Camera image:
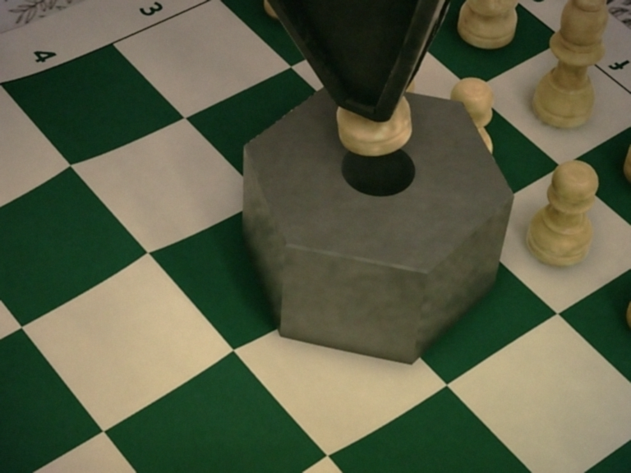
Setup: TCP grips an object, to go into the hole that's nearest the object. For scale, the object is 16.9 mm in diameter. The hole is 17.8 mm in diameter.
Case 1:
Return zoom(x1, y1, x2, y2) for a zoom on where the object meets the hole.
zoom(300, 100, 440, 240)
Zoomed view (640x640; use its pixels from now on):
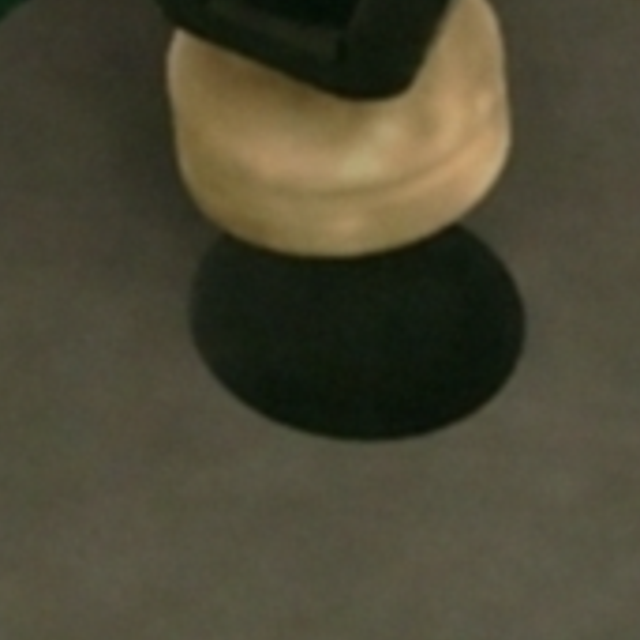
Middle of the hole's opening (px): (356, 315)
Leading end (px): (343, 146)
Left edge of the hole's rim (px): (187, 295)
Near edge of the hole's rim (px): (342, 440)
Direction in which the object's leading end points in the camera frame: [0.11, 0.68, 0.72]
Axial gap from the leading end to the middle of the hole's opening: 12.1 mm
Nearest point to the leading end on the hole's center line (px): (376, 152)
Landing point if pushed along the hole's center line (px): (325, 309)
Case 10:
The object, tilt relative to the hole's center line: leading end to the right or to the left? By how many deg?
Right, 9°
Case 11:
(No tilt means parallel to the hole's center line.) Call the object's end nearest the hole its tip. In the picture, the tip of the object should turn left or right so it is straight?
left
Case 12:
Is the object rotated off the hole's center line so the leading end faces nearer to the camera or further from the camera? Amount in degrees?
Nearer, 2°
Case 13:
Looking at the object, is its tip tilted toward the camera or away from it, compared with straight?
toward
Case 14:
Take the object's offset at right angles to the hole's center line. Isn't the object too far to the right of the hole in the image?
No
